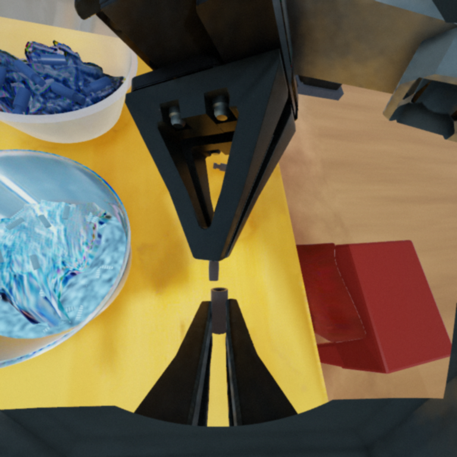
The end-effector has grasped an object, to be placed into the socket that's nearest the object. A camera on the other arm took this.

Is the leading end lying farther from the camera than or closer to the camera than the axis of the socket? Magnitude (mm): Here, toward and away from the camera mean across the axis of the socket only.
Hard to tell from this view: probably between 6.0 mm closer and 4.0 mm farther. A closer look or another angle would help.

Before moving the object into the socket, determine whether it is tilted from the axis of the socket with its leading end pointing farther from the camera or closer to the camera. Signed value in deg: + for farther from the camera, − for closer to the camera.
0

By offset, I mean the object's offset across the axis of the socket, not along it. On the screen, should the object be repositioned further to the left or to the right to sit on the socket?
It should be repositioned further to the right.

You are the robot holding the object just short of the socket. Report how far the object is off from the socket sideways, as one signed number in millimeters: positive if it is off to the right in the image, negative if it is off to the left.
-2.9 mm
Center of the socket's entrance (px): (219, 289)
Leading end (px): (213, 280)
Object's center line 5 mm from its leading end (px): (213, 269)
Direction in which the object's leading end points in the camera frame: [-0.01, 1.00, -0.07]
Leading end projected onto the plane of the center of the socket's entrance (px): (213, 289)
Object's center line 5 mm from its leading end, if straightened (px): (213, 269)
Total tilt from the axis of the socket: 1°
